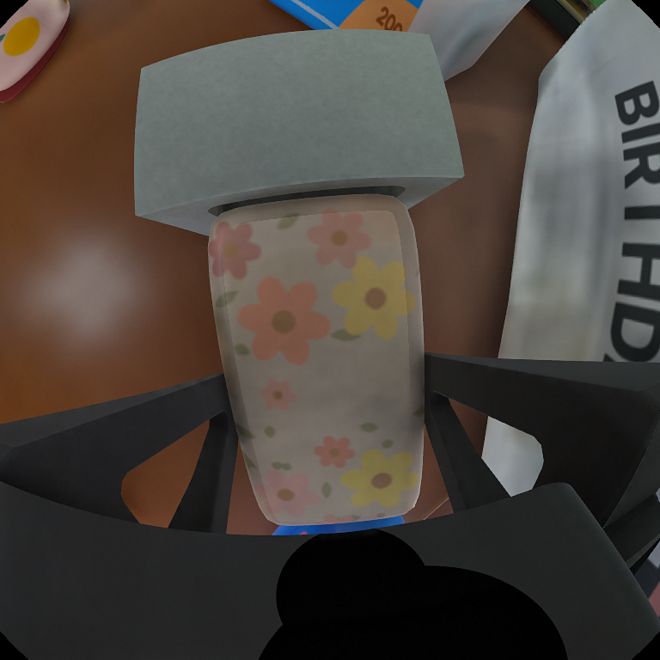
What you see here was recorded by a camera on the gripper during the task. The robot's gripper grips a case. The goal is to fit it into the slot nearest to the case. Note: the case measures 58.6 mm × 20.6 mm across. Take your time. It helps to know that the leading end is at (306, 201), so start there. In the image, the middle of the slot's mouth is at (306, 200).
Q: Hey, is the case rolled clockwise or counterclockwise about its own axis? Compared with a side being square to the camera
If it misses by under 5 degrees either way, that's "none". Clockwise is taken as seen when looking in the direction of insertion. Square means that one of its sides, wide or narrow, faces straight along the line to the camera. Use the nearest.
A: none

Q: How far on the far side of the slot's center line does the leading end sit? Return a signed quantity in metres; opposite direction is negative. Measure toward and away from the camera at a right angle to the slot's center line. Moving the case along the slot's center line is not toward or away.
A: -0.0060

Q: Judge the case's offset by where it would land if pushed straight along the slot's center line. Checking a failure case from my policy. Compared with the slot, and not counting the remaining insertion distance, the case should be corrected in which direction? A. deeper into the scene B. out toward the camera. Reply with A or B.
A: A

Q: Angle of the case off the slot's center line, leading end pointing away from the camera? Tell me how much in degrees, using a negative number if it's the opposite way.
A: 1

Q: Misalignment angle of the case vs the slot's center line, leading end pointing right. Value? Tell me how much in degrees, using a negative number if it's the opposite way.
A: 1

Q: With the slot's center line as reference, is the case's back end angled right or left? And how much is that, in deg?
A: 1 degree left

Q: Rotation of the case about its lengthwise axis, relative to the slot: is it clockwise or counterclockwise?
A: counterclockwise

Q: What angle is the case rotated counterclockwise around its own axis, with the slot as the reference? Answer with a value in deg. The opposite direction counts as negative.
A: 2
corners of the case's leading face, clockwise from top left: (216, 208), (395, 188), (383, 201), (232, 217)
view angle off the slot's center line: 77 degrees
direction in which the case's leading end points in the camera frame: [-0.10, -0.98, -0.19]
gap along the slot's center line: 0.0016 m
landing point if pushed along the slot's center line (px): (305, 195)
